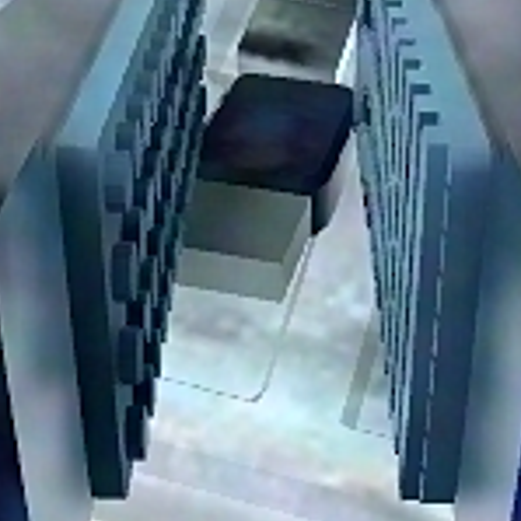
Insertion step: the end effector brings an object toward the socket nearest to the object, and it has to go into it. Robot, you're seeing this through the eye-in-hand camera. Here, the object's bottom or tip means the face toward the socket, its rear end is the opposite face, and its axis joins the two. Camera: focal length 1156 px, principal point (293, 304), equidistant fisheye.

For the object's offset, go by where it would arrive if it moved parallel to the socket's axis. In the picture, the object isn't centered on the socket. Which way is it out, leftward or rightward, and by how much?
Rightward, 4.4 mm
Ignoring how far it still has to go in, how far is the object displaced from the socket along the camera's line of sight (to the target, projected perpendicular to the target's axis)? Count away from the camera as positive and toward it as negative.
-2.3 mm
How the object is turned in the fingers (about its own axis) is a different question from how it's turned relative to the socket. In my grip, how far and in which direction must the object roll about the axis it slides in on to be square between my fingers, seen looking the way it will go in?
15° counterclockwise
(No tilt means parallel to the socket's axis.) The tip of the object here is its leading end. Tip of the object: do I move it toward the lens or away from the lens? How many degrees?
Away from the lens, 20°
